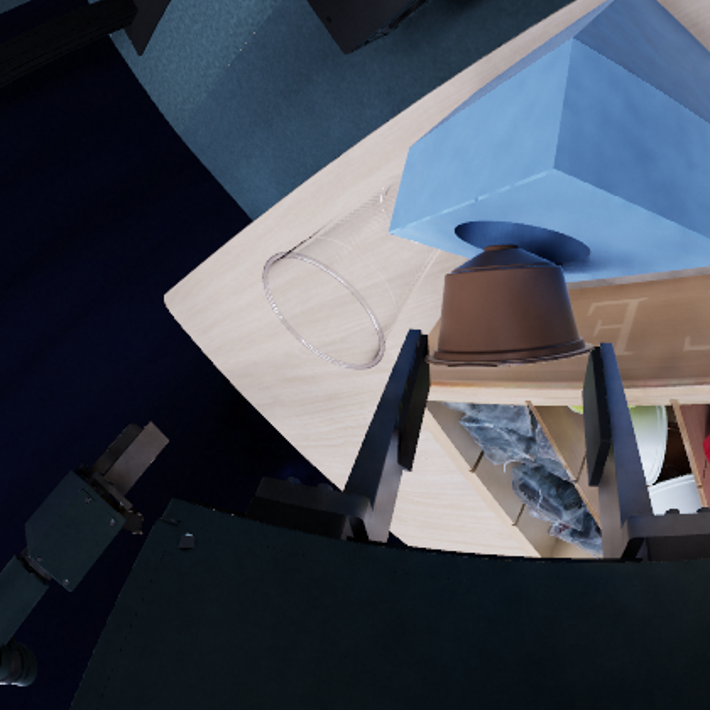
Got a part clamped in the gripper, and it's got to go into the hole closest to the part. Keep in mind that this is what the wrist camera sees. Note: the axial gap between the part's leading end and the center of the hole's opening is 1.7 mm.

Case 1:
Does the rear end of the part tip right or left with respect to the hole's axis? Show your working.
Leading end at [501, 245]
30 mm back along its center line: [508, 338]
If it were straight, that would be at [485, 337]
The difference has a component of 23.3 px right
At about 3.16 px/mm, that's 23.3 / 3.16 = 7.4 mm
Its rear end leans asin(7.4 / 30) = 14° that way, so its leading end points left
Answer: Right
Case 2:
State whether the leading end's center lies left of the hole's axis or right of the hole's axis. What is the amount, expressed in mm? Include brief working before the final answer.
Leading end at [501, 245], hole at [522, 243]
Gap along the axis ≈ 1.7 mm
Pushed straight in, it lands at [502, 240]
Its miss has a component of 19.8 px left
Scale that way ≈ 3.09 px/mm
Offset = 19.8 / 3.09 = 6.4 mm
Answer: Left, 6.4 mm
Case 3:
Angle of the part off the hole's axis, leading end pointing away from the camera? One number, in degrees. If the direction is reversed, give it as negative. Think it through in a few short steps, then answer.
If it were straight, the part would be seen about 76° from end-on
It's seen about 85° from end-on
Its rear end leans 85 - 76 = 9° away from the camera, so its leading end points toward the camera
Answer: -9
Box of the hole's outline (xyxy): [454, 220, 590, 262]
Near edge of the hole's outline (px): [526, 224]
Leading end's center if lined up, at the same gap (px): [521, 248]
